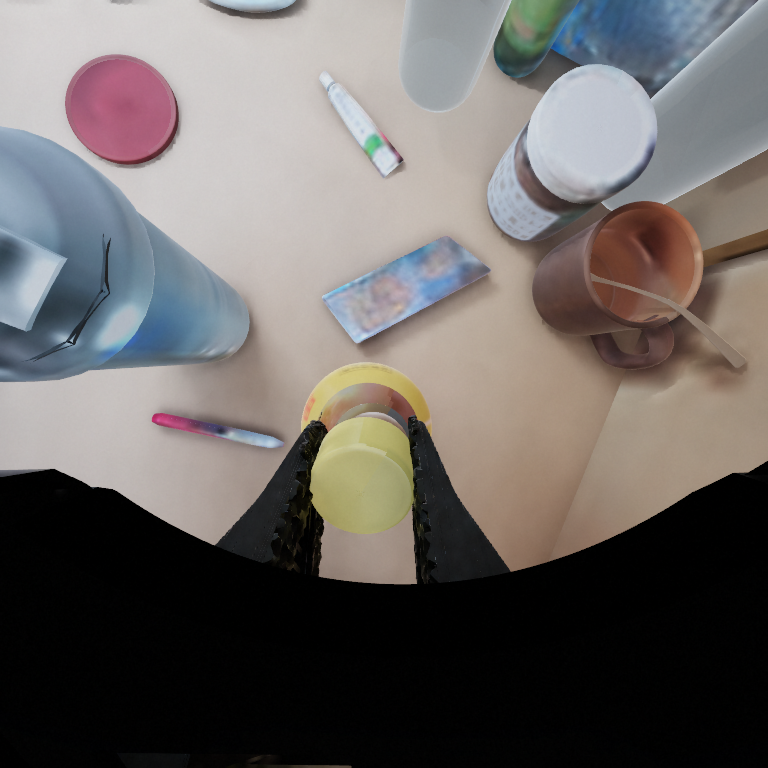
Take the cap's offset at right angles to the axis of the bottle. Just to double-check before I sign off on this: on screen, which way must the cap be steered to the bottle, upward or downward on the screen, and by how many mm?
Downward, 1 mm
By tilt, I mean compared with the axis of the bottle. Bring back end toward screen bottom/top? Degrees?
Toward screen top, 19°
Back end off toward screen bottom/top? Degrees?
Toward screen bottom, 19°
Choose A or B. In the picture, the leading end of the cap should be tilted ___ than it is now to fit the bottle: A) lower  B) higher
A
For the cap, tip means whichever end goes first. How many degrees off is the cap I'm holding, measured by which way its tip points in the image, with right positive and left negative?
8°
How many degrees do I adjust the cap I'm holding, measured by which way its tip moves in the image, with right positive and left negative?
-8°
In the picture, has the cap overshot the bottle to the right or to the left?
It has overshot to the left.
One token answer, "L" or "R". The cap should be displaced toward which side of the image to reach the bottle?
R
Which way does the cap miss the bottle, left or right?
left
